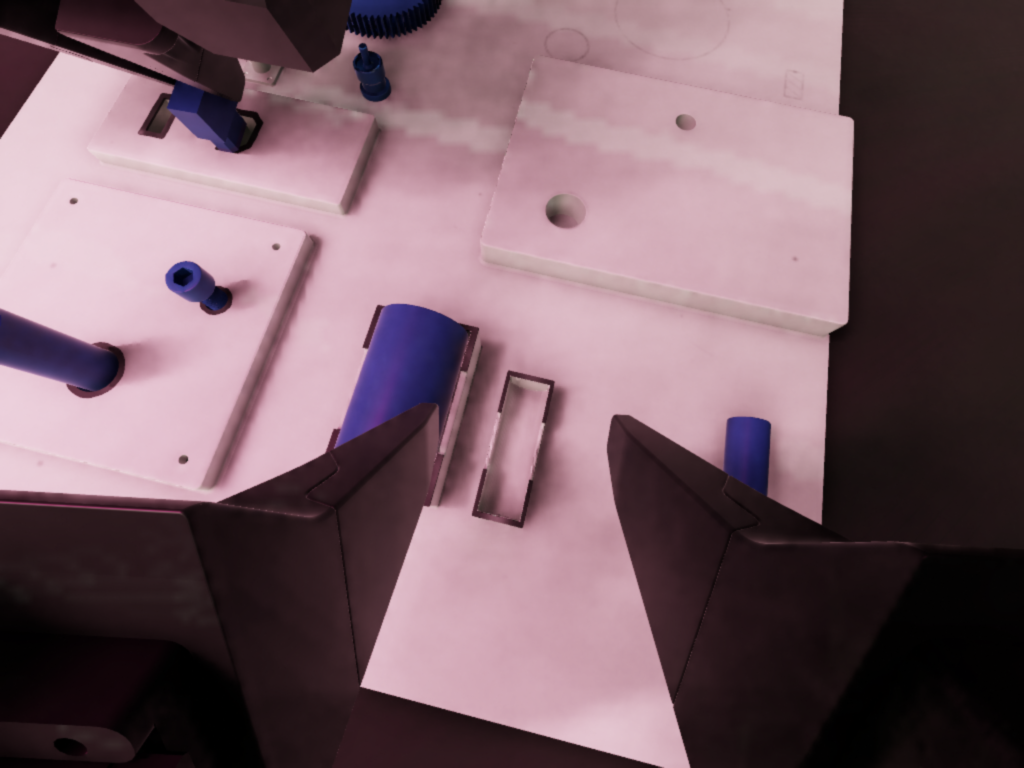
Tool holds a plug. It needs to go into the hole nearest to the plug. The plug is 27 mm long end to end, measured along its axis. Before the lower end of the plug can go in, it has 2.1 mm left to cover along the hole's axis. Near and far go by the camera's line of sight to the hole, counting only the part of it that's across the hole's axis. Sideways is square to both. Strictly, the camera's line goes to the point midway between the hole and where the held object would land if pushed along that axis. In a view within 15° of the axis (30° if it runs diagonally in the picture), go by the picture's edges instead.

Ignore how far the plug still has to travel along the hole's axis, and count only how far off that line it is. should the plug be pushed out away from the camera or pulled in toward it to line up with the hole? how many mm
pushed out away from the camera, 3 mm
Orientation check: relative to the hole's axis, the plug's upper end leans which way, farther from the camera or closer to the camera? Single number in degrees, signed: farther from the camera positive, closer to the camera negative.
-4
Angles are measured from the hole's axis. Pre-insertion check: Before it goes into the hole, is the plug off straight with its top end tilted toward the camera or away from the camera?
Its top end is tilted 4° toward the camera.
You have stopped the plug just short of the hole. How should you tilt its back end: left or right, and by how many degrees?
Right, 6°
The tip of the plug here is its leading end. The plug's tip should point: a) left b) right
a
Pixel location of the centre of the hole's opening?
(241,131)
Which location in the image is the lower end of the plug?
(234,135)
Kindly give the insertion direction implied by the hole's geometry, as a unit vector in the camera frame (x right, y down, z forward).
[-0.02, 0.27, 0.96]
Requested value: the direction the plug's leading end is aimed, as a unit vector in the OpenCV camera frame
[0.02, 0.15, 0.99]
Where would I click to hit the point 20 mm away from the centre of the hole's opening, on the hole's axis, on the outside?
(212,91)
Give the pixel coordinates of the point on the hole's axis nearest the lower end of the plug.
(238,127)
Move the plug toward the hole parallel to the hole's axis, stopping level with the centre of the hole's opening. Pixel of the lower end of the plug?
(237,139)
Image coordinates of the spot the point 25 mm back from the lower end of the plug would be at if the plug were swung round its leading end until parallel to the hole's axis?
(196,83)
